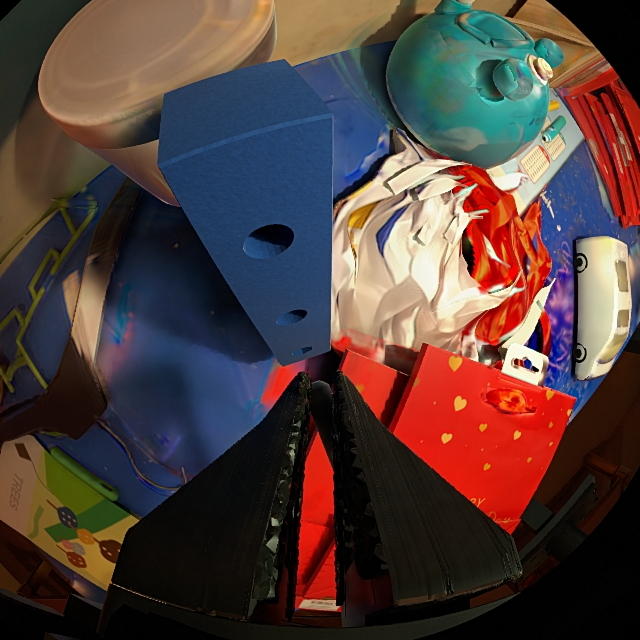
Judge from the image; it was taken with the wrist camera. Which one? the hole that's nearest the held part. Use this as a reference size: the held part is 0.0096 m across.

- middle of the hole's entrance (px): [291, 317]
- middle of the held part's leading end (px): [314, 382]
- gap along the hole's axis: 28.3 mm
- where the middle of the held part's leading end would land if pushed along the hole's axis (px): [290, 313]
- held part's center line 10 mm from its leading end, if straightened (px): [323, 408]

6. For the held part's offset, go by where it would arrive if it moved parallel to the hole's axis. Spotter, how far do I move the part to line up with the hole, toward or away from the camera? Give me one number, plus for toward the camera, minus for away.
-4.3 mm

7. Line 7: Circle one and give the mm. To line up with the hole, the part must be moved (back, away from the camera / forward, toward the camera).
Back, away from the camera, 4.3 mm

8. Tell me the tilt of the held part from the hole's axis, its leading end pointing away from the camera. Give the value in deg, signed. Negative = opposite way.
-14.9

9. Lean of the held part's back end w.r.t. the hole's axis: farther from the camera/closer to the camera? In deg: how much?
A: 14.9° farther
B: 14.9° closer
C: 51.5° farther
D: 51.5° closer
A

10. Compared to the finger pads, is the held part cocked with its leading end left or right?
left
